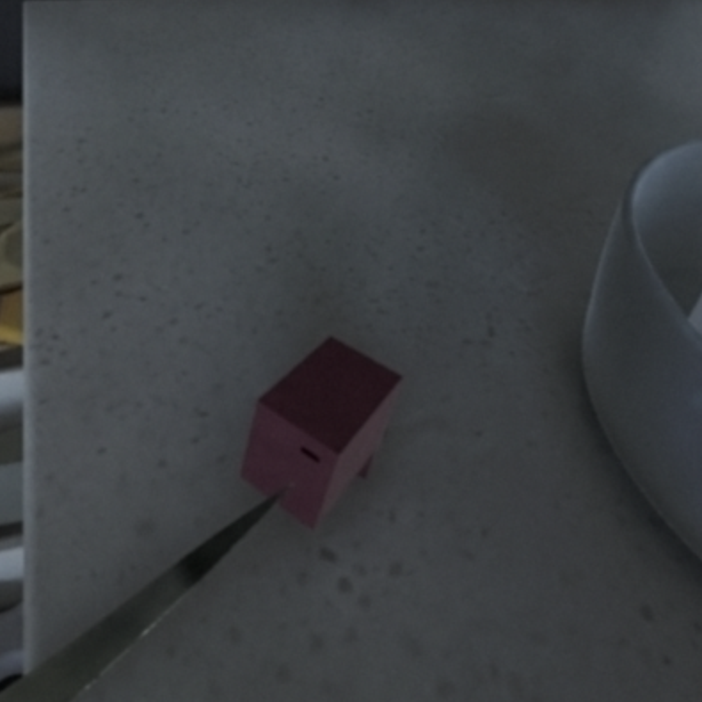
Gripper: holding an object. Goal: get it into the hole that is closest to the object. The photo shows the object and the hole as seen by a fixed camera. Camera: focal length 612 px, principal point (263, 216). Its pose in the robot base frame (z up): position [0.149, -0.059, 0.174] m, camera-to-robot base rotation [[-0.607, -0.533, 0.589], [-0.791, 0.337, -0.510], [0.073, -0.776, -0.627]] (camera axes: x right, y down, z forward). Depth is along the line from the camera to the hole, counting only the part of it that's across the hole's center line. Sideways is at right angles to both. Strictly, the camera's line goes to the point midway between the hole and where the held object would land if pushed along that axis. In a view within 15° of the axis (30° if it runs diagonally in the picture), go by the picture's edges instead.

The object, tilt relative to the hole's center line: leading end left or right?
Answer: Right
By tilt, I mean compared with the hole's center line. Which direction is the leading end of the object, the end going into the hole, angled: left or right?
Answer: right
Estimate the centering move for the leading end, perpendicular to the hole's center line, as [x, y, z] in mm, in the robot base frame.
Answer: [0.7, -0.8, 3.9]
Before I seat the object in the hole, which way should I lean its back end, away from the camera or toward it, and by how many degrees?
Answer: Toward the camera, by 11 degrees.
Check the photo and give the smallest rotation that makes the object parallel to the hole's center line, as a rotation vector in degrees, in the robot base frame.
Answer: [9, 0, 10]
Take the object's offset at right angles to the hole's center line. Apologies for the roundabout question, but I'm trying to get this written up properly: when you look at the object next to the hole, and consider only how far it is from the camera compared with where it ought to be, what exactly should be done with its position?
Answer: Move it closer to the camera
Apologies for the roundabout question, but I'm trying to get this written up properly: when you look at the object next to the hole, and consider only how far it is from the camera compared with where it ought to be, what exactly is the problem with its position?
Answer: It's too far from the camera
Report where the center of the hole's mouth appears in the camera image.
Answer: (310, 454)
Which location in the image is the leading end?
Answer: (295, 481)
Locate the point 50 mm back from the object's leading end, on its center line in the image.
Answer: (90, 651)
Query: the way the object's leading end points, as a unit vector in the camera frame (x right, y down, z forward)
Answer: [0.73, -0.32, 0.61]
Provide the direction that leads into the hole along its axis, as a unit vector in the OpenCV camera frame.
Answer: [0.57, -0.27, 0.78]
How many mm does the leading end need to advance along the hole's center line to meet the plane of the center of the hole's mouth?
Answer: 5 mm
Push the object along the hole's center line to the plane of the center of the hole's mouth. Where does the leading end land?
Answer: (307, 467)
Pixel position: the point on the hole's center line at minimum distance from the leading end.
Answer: (297, 468)
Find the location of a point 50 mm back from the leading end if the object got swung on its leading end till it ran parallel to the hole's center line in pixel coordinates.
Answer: (127, 676)
